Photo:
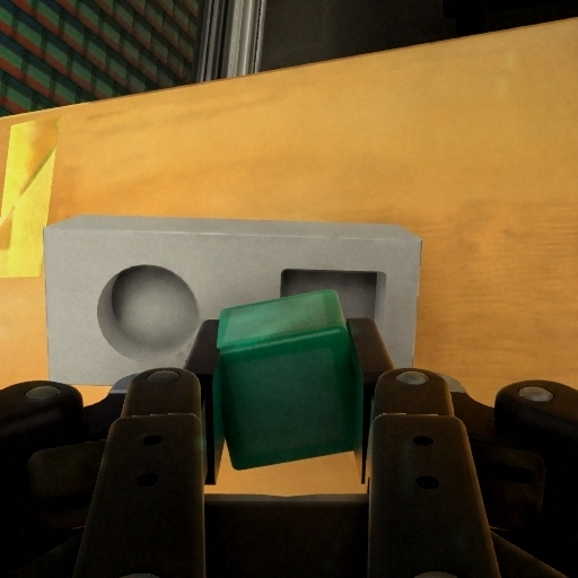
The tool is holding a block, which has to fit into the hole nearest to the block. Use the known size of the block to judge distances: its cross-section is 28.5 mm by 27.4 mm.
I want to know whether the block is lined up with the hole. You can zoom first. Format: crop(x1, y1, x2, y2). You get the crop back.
crop(140, 210, 460, 530)
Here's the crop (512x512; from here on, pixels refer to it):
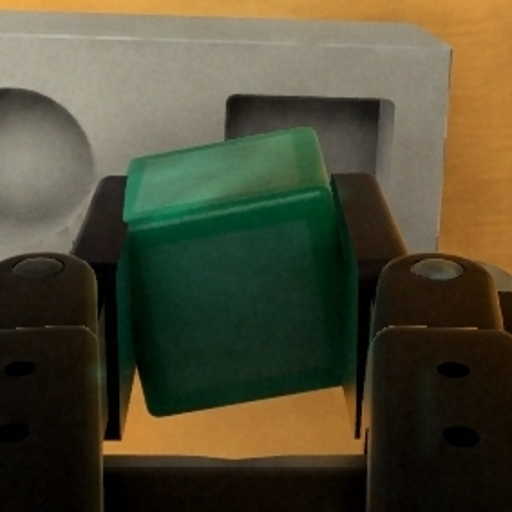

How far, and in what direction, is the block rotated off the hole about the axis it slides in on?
13 degrees counterclockwise

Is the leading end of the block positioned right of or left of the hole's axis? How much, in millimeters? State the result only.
13 mm left

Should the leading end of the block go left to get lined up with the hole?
No

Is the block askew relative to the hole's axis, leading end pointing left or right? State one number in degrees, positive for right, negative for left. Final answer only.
+1

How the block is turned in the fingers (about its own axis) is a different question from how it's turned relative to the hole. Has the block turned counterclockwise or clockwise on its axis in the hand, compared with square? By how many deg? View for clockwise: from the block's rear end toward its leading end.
11 deg counterclockwise

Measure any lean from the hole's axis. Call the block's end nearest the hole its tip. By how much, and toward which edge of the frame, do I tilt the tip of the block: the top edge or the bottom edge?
4° toward the bottom edge

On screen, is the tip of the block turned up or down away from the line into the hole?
up

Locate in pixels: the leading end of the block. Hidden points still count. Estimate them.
(236, 225)

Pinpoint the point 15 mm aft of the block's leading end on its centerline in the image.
(236, 264)

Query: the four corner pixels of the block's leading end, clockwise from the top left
(125, 157), (314, 122), (344, 290), (163, 322)

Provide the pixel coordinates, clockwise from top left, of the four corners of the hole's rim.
(226, 93), (395, 99), (385, 254), (220, 250)

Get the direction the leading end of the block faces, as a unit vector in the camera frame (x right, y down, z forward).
[0.00, -0.27, 0.96]

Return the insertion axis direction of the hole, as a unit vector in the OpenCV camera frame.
[-0.02, -0.20, 0.98]

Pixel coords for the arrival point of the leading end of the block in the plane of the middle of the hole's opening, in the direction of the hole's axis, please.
(233, 175)

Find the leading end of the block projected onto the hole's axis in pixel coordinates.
(323, 225)

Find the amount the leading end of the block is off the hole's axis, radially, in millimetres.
13
